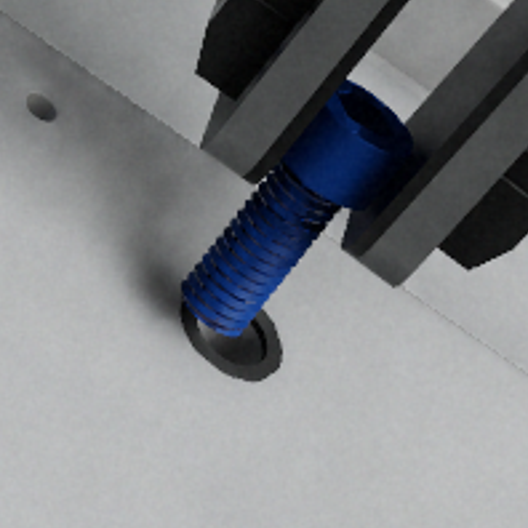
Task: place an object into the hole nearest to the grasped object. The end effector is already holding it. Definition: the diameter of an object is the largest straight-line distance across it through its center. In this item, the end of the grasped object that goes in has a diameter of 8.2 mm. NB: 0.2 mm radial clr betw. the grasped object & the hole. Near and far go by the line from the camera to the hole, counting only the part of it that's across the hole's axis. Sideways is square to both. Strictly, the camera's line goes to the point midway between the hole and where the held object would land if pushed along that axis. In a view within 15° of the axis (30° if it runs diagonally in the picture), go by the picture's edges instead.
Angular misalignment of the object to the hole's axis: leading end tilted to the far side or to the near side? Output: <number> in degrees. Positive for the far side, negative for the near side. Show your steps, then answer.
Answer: Leading end at (209, 310)
20 mm back along its center line: (321, 170)
If it were straight, that would be at (314, 197)
The difference has a component of 30.2 px to the far side
At about 5.79 px/mm, that's 30.2 / 5.79 = 5.2 mm
Its top leans asin(5.2 / 20) = 15° that way, so its leading end points to the near side
Final answer: -15
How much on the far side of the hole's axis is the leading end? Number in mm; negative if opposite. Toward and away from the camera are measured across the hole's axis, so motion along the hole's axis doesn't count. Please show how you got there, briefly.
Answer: Leading end at (209, 310), hole at (232, 331)
Gap along the axis ≈ 4.2 mm
Pushed straight in, it lands at (188, 333)
Its miss has a component of 30.8 px to the near side
Scale that way ≈ 5.93 px/mm
Offset = 30.8 / 5.93 = 5.2 mm
Final answer: -5.2
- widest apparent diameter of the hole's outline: 83 px
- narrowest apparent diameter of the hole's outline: 51 px
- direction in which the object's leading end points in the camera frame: [-0.60, 0.72, 0.36]
